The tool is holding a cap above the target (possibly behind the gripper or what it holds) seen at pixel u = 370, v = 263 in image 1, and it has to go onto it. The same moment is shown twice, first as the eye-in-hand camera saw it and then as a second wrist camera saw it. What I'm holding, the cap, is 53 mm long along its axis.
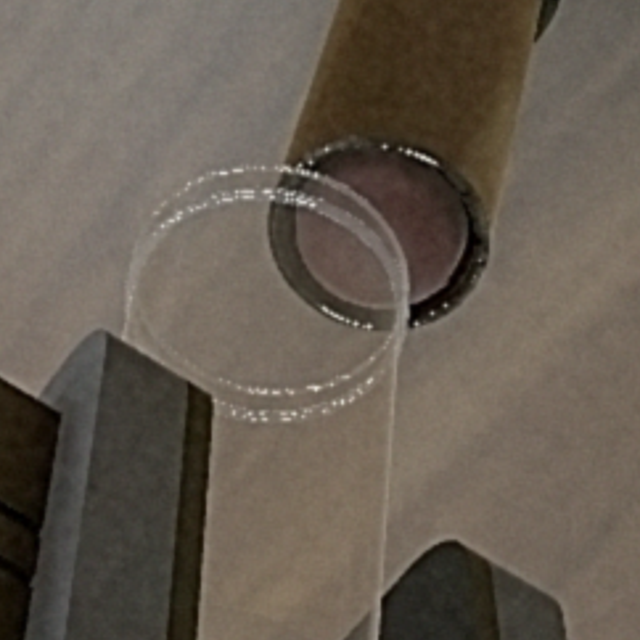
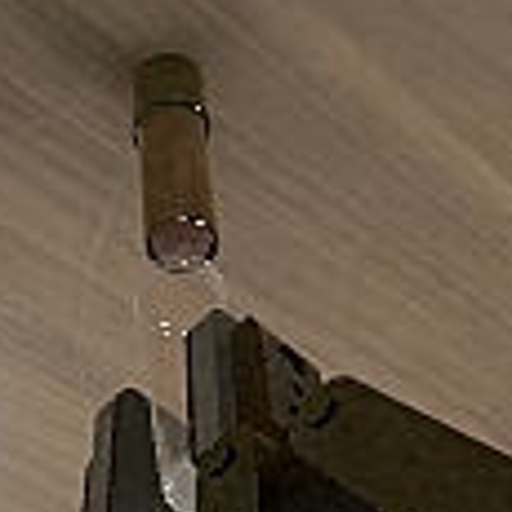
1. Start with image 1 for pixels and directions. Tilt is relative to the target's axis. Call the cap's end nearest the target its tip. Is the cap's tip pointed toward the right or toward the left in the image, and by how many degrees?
Toward the left, 6°
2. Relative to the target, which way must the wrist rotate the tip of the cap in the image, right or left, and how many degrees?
Right, 6 degrees
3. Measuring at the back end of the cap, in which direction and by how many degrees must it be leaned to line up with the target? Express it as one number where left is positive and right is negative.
+6°
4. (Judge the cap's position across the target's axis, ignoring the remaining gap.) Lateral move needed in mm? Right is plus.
6.0 mm
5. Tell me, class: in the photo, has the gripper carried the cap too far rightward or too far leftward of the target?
It has carried it too far leftward.
